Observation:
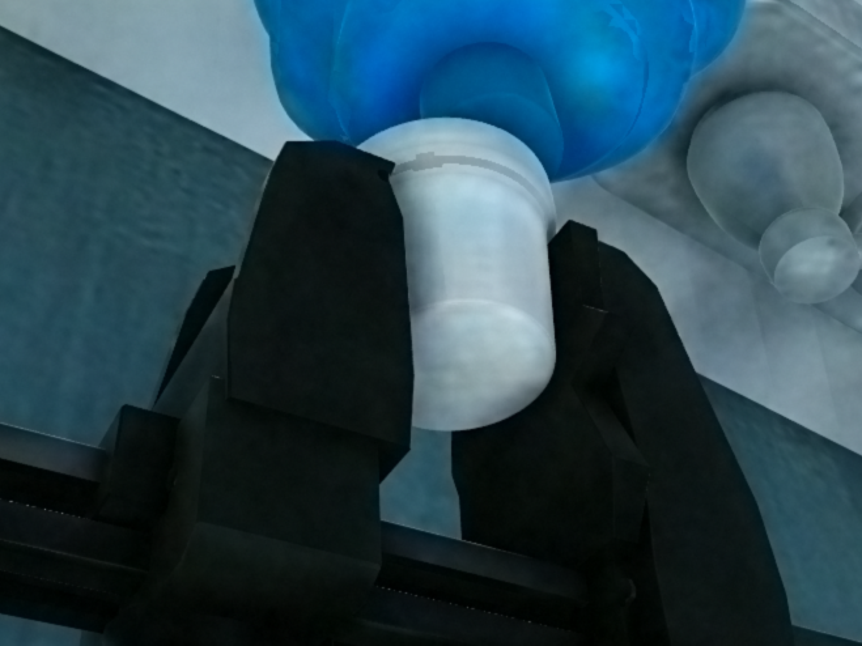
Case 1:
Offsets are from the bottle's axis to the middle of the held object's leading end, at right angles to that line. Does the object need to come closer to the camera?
Yes.
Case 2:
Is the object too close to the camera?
No.
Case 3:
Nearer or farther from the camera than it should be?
farther
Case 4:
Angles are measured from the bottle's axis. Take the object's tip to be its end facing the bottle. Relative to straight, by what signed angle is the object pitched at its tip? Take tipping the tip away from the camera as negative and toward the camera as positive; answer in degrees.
+7.1°
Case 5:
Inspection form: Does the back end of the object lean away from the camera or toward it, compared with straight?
The back end leans 7.1° away from the camera.
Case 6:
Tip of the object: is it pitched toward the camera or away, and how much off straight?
Toward, 7.1°
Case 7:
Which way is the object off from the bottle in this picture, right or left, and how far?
Left, 7.2 mm
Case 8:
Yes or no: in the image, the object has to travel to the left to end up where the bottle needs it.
No
